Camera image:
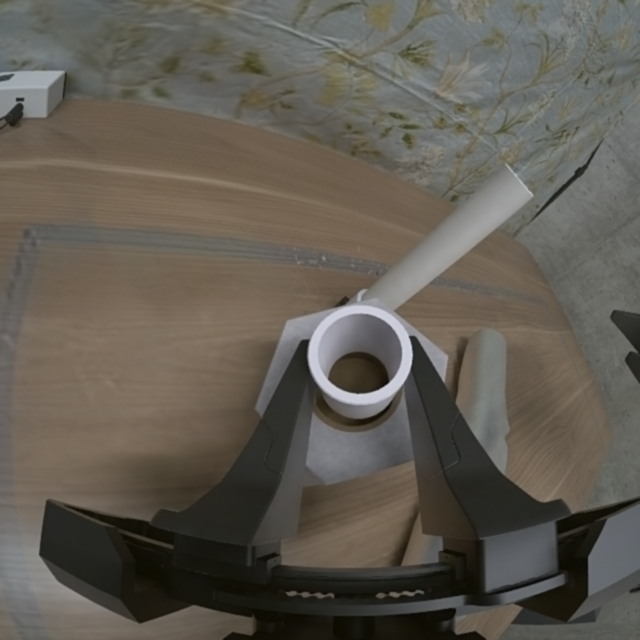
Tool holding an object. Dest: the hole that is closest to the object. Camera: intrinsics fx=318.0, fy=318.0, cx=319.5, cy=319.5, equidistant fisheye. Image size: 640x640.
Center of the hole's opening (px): (354, 383)
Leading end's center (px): (358, 380)
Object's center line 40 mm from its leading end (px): (360, 352)
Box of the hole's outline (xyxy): [310, 344, 396, 426]
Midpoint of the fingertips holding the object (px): (354, 344)
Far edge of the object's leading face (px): (359, 344)
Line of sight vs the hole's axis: 16°
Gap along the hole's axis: 3 mm
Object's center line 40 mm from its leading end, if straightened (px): (360, 344)
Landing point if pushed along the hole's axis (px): (358, 382)
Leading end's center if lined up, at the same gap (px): (354, 381)
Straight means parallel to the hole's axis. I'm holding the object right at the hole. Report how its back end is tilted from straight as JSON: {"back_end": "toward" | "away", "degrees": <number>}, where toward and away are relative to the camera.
{"back_end": "toward", "degrees": 4}
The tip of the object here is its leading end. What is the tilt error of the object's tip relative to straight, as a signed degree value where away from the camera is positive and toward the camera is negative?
+4°
